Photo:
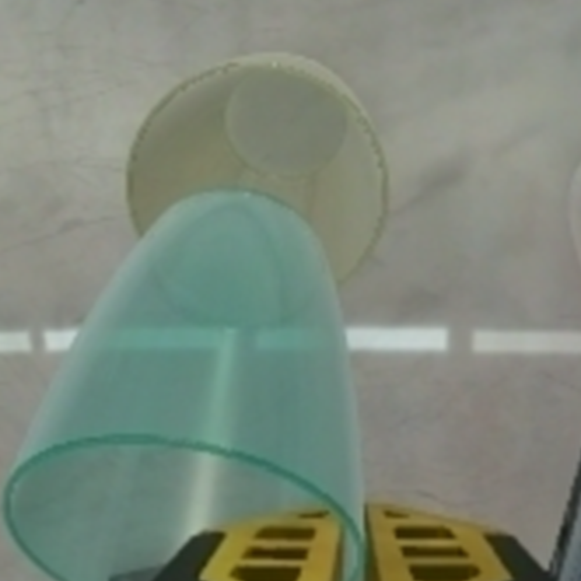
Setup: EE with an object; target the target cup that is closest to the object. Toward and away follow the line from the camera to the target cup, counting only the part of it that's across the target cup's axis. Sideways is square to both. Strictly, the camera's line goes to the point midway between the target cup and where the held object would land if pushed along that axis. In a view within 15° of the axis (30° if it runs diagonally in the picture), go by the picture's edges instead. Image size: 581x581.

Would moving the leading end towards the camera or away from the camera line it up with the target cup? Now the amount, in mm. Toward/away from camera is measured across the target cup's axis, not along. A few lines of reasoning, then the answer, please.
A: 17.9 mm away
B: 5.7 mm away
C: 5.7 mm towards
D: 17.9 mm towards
Leading end at [236, 259], target cup at [254, 194]
Gap along the axis ≈ 8.8 mm
Pushed straight in, it lands at [240, 248]
Its miss has a component of 55.4 px away from the camera
Scale that way ≈ 3.09 px/mm
Offset = 55.4 / 3.09 = 17.9 mm
=> D
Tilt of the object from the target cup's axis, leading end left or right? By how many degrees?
Left, 5°
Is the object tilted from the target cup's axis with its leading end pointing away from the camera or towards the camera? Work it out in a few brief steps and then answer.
If it were straight, the object would be seen about 24° from end-on
It's seen about 39° from end-on
Its tail end leans 39 - 24 = 15° away from the camera, so its leading end points towards the camera
=> Towards
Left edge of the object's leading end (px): [152, 233]
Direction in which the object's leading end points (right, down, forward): [0.06, -0.76, 0.65]
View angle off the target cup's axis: 18°
